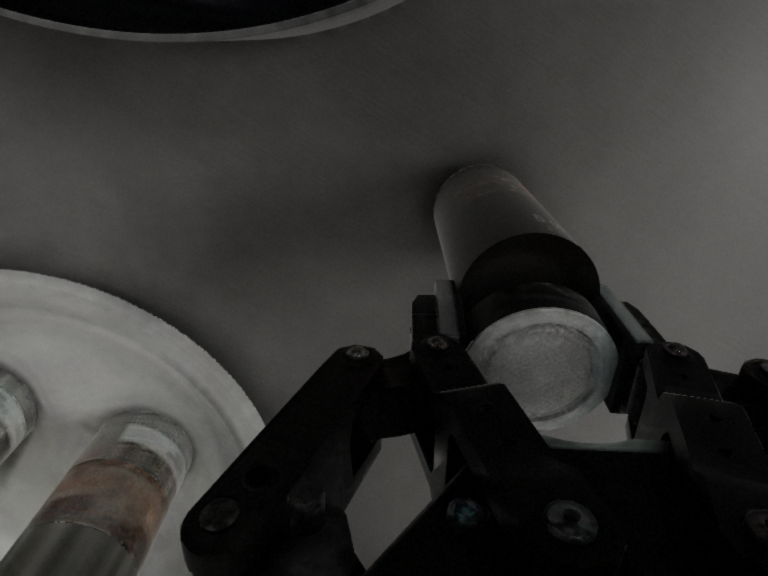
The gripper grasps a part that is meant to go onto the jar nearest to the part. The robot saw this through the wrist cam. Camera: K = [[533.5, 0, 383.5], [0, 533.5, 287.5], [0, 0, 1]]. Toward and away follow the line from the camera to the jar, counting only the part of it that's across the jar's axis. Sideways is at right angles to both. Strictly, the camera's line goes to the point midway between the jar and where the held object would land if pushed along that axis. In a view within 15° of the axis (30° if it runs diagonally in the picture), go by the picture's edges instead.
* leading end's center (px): (527, 345)
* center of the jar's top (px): (528, 299)
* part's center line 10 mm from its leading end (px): (535, 368)
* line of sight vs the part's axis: 39 deg
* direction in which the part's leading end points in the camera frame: [0.02, -0.50, 0.86]

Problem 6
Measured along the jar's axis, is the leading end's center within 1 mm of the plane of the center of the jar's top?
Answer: no
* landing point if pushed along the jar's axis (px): (520, 330)

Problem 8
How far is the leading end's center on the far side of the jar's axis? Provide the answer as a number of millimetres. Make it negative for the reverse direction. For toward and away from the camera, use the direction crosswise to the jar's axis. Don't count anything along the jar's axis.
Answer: +8

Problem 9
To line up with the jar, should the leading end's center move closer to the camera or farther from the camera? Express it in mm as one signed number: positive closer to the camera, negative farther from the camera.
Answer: +8

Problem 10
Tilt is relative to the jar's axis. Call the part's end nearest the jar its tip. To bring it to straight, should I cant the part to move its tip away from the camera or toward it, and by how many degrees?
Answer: Tip away from the camera, 4°

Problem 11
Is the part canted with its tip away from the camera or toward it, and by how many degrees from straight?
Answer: Tip toward the camera, 4°

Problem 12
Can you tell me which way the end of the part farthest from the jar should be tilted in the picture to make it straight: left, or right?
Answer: Right
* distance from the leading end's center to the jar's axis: 10 mm
